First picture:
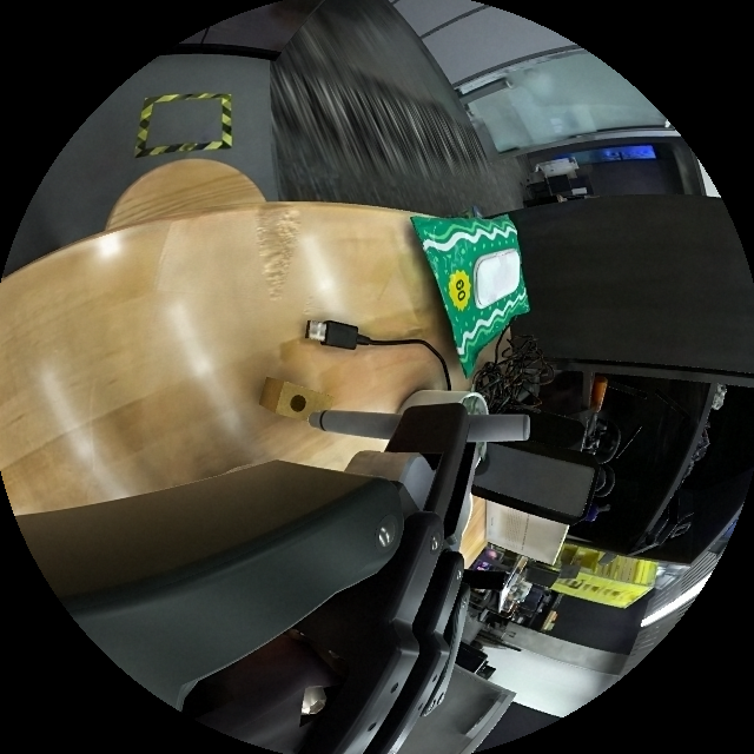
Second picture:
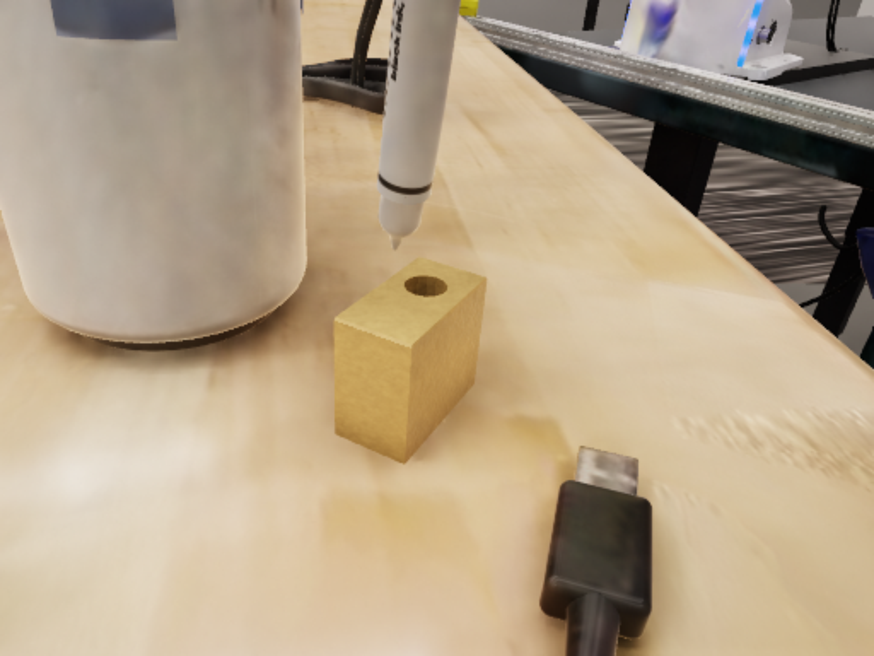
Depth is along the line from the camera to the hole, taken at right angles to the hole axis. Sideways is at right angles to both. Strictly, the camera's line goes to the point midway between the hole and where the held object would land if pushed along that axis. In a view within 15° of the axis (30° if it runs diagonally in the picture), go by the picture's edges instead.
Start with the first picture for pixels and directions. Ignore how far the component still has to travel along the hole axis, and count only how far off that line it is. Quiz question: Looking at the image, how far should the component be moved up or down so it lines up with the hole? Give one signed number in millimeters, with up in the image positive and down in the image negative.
+6 mm

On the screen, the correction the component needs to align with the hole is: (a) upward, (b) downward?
(a) upward

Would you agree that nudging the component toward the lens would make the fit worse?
No

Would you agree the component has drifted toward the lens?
No

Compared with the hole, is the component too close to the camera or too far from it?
Too far

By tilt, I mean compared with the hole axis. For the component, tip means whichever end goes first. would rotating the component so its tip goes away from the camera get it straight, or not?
yes

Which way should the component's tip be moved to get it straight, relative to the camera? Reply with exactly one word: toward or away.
away

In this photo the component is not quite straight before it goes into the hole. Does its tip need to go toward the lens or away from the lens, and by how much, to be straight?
Away from the lens, 7°

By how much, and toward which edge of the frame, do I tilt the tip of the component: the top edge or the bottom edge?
11° toward the top edge

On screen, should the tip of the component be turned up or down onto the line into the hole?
up

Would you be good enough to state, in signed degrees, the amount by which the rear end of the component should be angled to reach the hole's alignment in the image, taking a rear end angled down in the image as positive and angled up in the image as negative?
+11°
